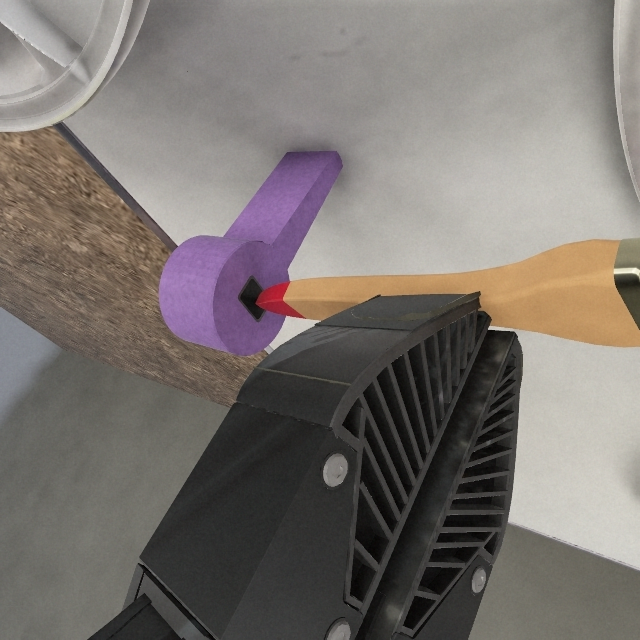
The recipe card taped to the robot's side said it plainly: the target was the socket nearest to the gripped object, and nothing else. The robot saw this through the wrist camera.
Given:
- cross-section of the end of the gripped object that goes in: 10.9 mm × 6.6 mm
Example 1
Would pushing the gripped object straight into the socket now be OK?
No. Tilt the gripped object's tail end 6° down in the image and 16° farther from the camera, pivoting on its leading end. Roll it 6° clockwise, as seen from its tail end. Then slide it straight in.
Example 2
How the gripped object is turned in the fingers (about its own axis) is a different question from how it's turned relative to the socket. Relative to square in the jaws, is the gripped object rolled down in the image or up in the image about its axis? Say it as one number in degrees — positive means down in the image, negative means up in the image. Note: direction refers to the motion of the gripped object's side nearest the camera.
7
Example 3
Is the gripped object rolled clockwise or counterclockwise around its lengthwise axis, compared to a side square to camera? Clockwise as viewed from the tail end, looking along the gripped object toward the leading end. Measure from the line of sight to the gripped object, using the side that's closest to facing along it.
clockwise
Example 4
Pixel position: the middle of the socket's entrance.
(255, 299)
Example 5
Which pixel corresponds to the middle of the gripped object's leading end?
(260, 300)
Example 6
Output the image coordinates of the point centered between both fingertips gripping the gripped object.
(437, 299)
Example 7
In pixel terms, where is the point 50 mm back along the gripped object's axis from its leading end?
(379, 299)
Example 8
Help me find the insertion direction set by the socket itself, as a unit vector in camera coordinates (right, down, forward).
[-0.82, -0.17, 0.54]
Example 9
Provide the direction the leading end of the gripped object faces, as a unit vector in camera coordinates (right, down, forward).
[-0.66, -0.02, 0.75]
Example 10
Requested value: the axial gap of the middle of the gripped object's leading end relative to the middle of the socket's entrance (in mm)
2.5 mm
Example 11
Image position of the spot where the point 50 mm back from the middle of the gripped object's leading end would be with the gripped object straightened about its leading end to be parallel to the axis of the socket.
(405, 328)
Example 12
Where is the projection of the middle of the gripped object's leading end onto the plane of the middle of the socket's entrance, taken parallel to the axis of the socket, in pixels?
(255, 299)
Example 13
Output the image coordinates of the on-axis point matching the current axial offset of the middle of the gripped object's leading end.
(261, 300)
